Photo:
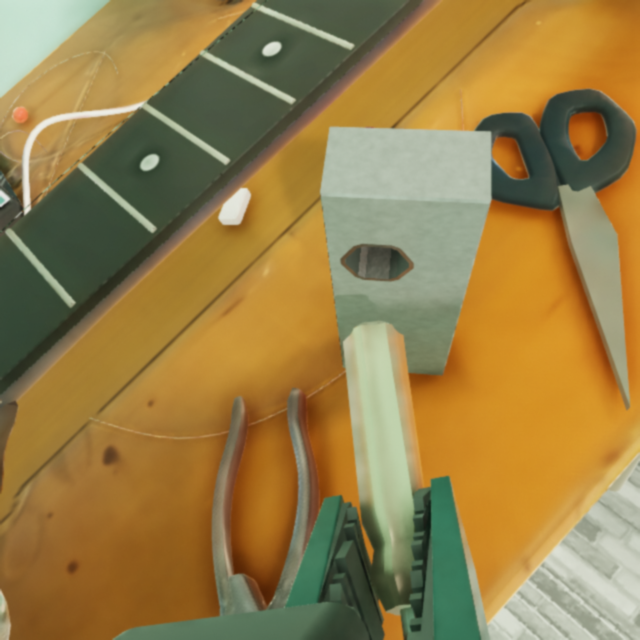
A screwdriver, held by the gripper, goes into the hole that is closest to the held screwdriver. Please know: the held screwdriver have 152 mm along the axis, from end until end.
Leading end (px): [372, 331]
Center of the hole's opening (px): [377, 263]
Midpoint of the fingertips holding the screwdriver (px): [399, 537]
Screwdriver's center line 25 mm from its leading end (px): [383, 415]
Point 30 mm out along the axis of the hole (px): [367, 364]
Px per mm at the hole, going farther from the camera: 1.9
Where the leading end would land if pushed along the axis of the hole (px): [377, 266]
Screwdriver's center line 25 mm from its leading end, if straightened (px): [363, 423]

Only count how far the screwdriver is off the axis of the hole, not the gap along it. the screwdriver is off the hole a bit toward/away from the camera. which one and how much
away, 2 mm

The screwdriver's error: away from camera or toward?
Away from the camera.

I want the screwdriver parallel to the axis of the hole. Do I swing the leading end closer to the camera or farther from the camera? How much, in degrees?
11.8° closer

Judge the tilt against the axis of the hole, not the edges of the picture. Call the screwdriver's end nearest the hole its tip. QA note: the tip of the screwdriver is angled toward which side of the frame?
Left

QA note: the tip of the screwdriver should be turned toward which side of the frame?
Right
